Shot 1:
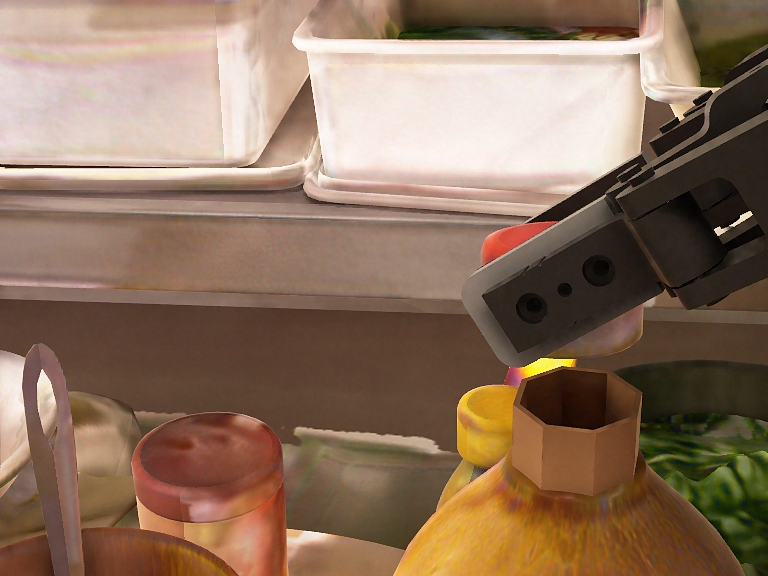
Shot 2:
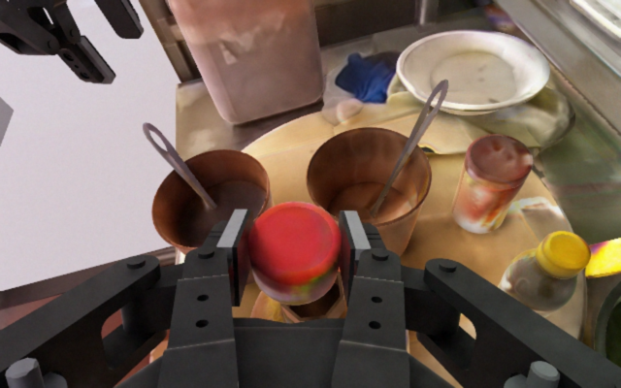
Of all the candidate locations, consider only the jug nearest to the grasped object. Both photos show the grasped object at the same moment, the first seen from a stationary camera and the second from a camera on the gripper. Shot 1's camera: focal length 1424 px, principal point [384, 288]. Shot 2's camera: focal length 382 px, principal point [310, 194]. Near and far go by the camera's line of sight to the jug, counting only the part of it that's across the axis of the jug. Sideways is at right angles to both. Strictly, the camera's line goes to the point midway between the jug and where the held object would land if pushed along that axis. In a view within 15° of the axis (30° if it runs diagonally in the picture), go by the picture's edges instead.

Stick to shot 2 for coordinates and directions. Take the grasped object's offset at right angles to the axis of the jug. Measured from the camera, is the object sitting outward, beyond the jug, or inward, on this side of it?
Outward

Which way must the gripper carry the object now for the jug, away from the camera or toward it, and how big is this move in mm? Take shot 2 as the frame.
Toward the camera, 5 mm.

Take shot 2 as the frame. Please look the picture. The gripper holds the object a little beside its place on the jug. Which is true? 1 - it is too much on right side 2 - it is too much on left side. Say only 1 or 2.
2

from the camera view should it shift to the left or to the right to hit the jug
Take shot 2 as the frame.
to the right

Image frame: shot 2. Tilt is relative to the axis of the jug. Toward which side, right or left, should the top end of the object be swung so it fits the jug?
left

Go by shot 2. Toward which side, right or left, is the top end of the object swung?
right
